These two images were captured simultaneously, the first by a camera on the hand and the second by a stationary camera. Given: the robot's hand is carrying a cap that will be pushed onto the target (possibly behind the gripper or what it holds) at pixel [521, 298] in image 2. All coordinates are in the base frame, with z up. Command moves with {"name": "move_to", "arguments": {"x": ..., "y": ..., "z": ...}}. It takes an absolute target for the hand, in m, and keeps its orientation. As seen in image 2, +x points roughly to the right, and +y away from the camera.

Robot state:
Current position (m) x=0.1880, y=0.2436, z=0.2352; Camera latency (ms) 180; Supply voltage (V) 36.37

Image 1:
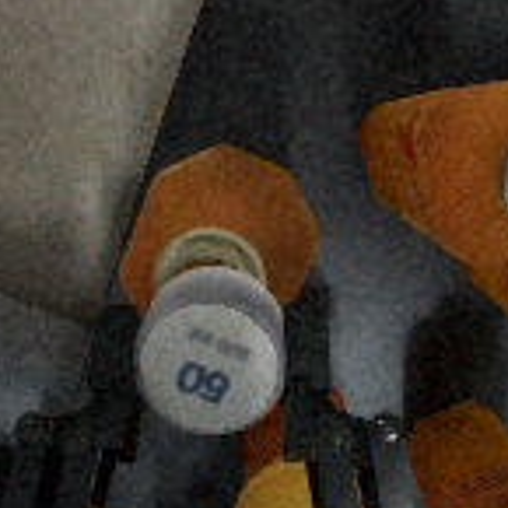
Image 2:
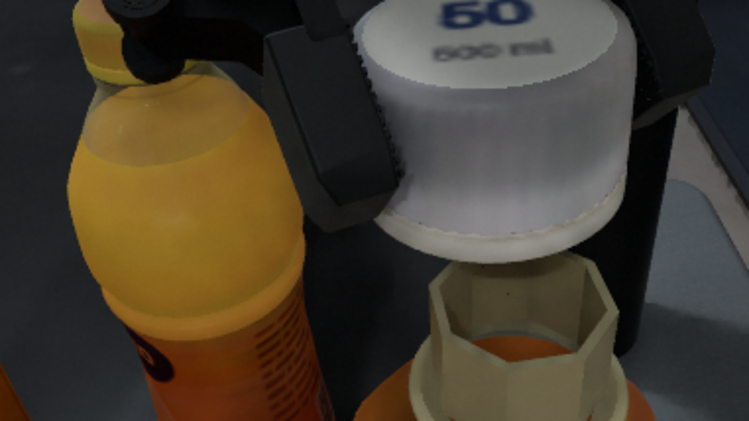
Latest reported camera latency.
180 ms
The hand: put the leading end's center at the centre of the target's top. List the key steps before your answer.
Now at x=0.1880, y=0.2436, z=0.2352
Move by x=0.0046, y=0.0011, z=-0.0224
x: 0.1880 + 0.0046 = 0.1926
y: 0.2436 + 0.0011 = 0.2447
z: 0.2352 - 0.0224 = 0.2128
=> {"name": "move_to", "arguments": {"x": 0.1926, "y": 0.2447, "z": 0.2128}}
